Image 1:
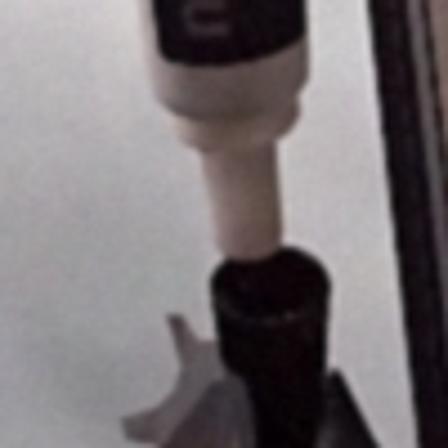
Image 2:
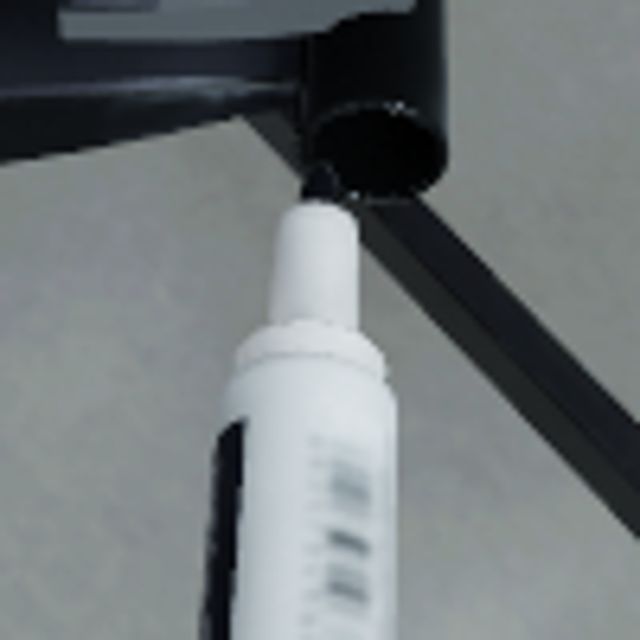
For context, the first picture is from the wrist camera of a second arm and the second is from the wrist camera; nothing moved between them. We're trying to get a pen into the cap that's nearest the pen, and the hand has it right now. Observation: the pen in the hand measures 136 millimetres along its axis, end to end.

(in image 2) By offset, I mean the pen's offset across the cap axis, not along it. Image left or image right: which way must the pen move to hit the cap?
Image right
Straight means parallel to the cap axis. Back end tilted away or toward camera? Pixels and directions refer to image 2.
toward
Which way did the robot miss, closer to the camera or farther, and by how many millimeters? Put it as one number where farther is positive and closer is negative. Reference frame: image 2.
-2.0 mm
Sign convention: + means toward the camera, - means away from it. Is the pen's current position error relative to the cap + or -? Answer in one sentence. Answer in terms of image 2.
The error is +.
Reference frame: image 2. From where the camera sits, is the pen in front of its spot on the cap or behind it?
in front
